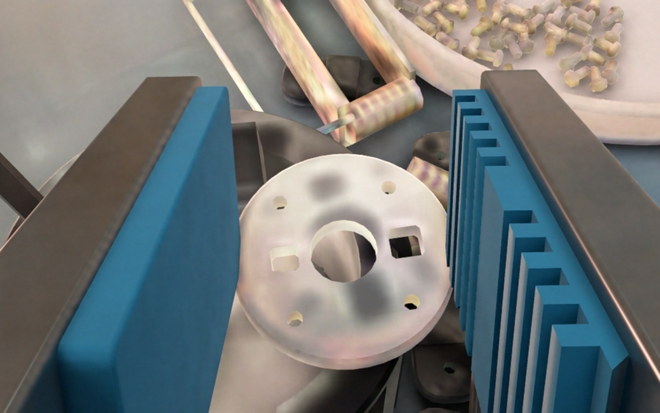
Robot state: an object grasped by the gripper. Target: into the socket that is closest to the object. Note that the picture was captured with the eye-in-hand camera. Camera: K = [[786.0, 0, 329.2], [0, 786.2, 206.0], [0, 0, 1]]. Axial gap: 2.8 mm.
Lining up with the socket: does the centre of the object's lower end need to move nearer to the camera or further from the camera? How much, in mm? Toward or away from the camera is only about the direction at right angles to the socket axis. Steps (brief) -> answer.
Bottom at x=343, y=260, socket at x=201, y=272
Gap along the axis ≈ 2.8 mm
Pushed straight in, it lands at x=343, y=271
Its miss has a component of 24.1 px nearer to the camera
Scale that way ≈ 7.48 px/mm
Offset = 24.1 / 7.48 = 3.2 mm
Answer: 3.2 mm further

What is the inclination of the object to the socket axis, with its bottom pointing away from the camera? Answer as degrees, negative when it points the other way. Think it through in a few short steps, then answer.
If it were straight, the object would be seen about 28° from end-on
It's seen about 23° from end-on
Its tail end leans 28 - 23 = 5° nearer to the camera, so its bottom points further from the camera
Answer: 5

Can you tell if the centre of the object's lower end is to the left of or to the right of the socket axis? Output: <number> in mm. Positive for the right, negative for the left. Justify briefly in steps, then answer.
Bottom at x=343, y=260, socket at x=201, y=272
Gap along the axis ≈ 2.8 mm
Pushed straight in, it lands at x=343, y=271
Its miss has a component of 140.5 px to the right
Scale that way ≈ 8.44 px/mm
Offset = 140.5 / 8.44 = 16.6 mm
Answer: 16.6
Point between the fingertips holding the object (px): x=342, y=175
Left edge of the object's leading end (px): x=234, y=281
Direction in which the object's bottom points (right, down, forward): [0.03, 0.45, 0.89]
